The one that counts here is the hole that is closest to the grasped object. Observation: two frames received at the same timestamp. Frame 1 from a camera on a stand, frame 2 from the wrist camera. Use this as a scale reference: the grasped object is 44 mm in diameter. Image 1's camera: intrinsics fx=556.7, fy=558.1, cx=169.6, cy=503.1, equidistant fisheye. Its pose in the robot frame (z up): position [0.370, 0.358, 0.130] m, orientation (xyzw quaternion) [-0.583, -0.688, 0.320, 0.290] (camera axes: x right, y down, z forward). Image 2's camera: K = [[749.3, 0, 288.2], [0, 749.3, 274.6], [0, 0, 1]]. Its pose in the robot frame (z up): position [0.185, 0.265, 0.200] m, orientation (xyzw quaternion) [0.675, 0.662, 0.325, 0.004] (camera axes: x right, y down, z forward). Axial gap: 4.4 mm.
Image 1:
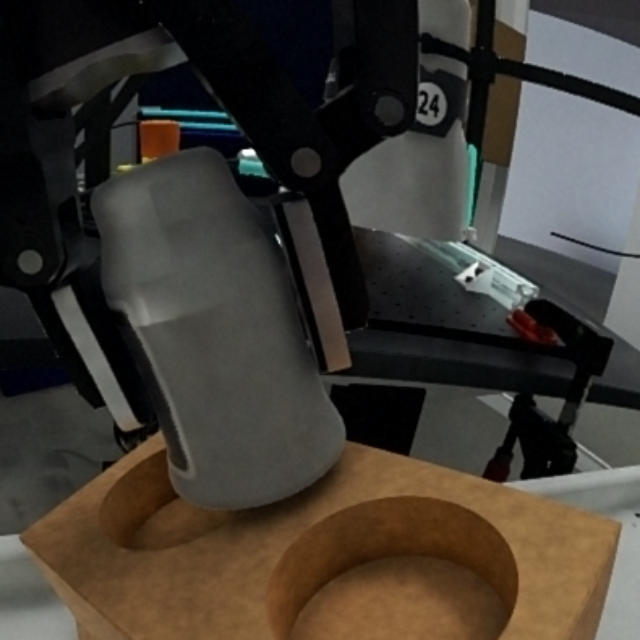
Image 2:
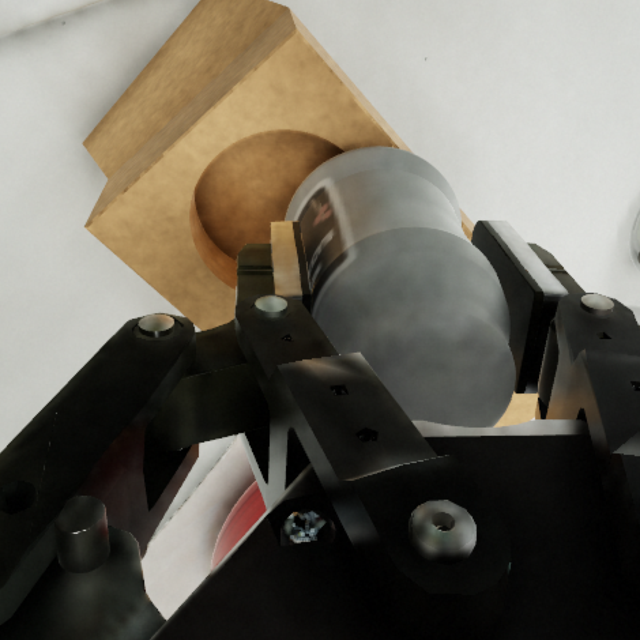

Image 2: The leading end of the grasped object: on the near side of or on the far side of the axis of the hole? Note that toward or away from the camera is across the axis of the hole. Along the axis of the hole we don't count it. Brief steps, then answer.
Image 2: leading end at (371, 231), hole at (282, 220)
Image 1: leading end at (257, 452), hole at (179, 487)
Let g be the gap along the axis, d the offset away from image 2's camera, and s the offset to the right in image 2
s ≈ 21.0 mm
In image 2 it looks 4.8 mm out along the axis: 0.38 g + 0.91 d - 0.13 s = 4.8
In image 1 it looks -0.3 mm out along the axis: 0.85 g - 0.52 d - 0.03 s = -0.3
Solving: g = 4.3 mm, d = 6.5 mm
=> far side

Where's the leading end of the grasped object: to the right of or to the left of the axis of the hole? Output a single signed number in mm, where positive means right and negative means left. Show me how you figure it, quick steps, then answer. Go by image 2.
Leading end at (371, 231), hole at (282, 220)
Gap along the axis ≈ 4.4 mm
Pushed straight in, it lands at (368, 224)
Its miss has a component of 83.2 px right
Scale that way ≈ 3.96 px/mm
Offset = 83.2 / 3.96 = 21.0 mm
=> 21.0

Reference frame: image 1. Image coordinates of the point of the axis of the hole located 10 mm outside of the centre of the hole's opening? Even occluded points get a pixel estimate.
(165, 455)

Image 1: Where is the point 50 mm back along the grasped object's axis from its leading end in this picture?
(186, 256)

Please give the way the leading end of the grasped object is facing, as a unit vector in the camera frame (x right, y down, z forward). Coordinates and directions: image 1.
[0.35, 0.77, 0.53]

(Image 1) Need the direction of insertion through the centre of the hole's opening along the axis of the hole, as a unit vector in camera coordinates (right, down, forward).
[0.36, 0.76, 0.54]

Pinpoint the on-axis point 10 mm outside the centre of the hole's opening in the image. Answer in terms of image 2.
(284, 236)

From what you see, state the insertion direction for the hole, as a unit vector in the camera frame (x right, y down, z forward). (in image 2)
[-0.04, -0.45, 0.89]

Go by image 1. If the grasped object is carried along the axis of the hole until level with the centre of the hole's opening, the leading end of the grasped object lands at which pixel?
(262, 467)
